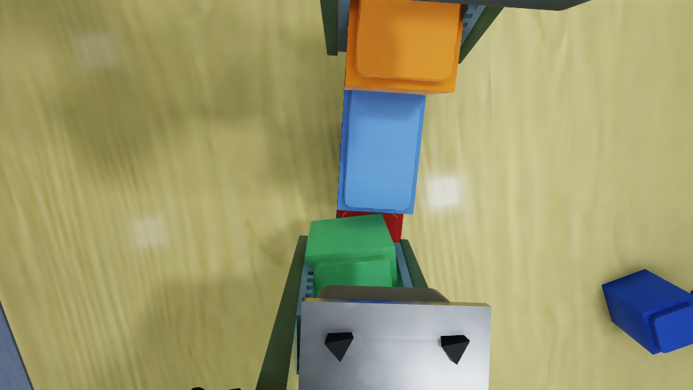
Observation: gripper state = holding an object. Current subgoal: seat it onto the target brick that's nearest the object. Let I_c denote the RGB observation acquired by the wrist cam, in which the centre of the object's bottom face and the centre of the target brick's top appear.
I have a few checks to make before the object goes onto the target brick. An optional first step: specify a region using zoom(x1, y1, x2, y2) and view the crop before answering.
zoom(260, 160, 420, 320)
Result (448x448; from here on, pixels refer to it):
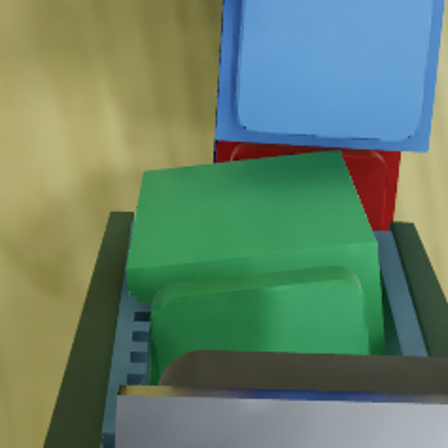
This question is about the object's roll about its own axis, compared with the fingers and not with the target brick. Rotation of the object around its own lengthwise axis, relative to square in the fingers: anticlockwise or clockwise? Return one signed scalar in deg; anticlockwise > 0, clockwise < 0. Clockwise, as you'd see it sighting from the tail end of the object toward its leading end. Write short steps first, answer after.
Across its leading end, its midline runs from (154, 262) to (348, 241)
Square in the fingers, that would run from (154, 248) to (348, 254)
So it's rolled about 9° anticlockwise
Final answer: 9
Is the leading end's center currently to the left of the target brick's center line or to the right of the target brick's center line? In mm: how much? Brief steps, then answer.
Leading end at (251, 251), target brick at (304, 227)
Gap along the axis ≈ 7.4 mm
Pushed straight on, it lands at (250, 235)
Its miss has a component of 54.7 px to the left
Scale that way ≈ 5.83 px/mm
Offset = 54.7 / 5.83 = 9.4 mm
Final answer: left, 9.4 mm
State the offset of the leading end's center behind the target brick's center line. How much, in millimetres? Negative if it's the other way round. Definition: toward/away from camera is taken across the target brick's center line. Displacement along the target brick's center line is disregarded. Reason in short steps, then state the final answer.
Leading end at (251, 251), target brick at (304, 227)
Gap along the axis ≈ 7.4 mm
Pushed straight on, it lands at (250, 235)
Its miss has a component of 1.2 px away from the viewer
Scale that way ≈ 5.51 px/mm
Offset = 1.2 / 5.51 = 0.2 mm
Final answer: 0.2
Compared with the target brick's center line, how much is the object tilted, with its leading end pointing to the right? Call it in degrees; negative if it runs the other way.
-1
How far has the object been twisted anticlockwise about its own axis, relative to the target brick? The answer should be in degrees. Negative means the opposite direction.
10
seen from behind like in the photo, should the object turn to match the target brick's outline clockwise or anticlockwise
clockwise
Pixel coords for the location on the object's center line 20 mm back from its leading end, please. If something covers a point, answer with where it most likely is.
(257, 305)
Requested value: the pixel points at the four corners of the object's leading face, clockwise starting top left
(142, 170), (340, 148), (355, 328), (166, 349)
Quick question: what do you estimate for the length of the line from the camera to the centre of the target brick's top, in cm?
18.5 cm
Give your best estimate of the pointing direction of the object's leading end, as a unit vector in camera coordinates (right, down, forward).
[-0.03, -0.26, 0.97]
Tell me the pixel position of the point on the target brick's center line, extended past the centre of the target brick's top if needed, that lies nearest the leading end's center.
(307, 243)
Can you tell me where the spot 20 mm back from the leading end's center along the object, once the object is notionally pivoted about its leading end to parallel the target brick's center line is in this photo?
(254, 302)
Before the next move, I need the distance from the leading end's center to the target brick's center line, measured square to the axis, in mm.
9.4 mm
